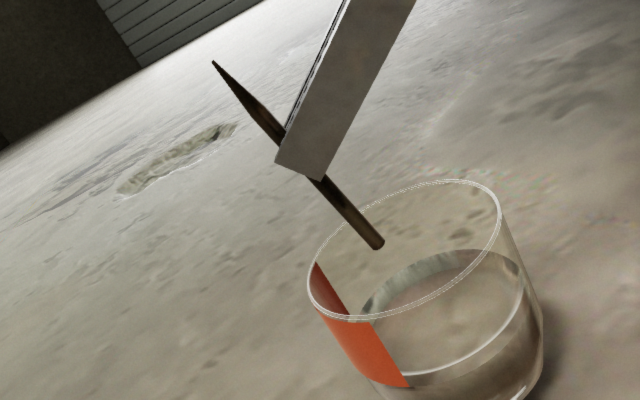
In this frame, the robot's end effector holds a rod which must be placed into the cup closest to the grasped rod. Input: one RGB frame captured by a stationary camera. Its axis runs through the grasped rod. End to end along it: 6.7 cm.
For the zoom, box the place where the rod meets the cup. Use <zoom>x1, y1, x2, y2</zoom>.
<zoom>210, 40, 570, 400</zoom>
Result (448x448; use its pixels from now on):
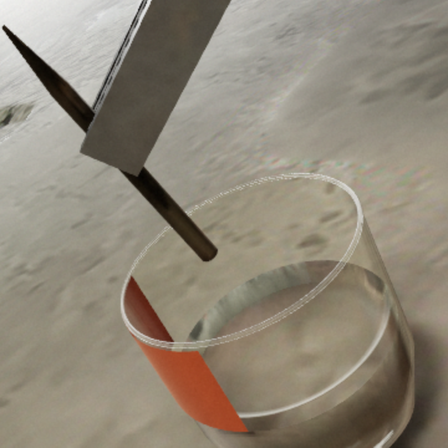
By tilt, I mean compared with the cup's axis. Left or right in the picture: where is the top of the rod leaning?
Left
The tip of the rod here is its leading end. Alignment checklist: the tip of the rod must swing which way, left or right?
left
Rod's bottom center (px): [210, 255]
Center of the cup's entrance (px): [232, 249]
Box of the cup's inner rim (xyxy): [122, 176, 356, 341]
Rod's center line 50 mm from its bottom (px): [63, 92]
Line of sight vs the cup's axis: 59.6 degrees
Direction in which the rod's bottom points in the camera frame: [0.63, 0.68, 0.38]
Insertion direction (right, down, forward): [0.47, 0.79, 0.39]
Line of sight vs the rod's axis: 59.7 degrees
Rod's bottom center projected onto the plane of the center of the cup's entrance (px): [213, 259]
